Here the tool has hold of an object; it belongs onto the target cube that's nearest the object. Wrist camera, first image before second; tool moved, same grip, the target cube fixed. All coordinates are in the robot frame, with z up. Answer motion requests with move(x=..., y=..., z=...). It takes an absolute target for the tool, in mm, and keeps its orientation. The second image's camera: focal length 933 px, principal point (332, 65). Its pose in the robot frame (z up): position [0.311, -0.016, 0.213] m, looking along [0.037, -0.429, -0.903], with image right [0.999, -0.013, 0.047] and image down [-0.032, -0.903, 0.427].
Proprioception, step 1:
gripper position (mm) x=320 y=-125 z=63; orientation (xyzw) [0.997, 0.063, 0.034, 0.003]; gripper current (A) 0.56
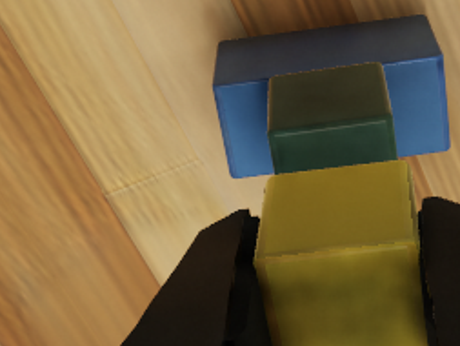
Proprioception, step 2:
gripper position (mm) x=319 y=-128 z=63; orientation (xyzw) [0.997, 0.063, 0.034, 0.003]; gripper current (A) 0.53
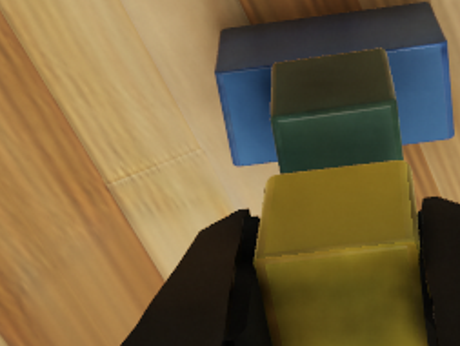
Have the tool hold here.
move(x=319, y=-128, z=63)

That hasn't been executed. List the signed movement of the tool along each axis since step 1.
x=-1 y=-3 z=0

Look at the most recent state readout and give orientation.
[0.997, 0.063, 0.034, 0.003]

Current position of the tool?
x=319 y=-128 z=63
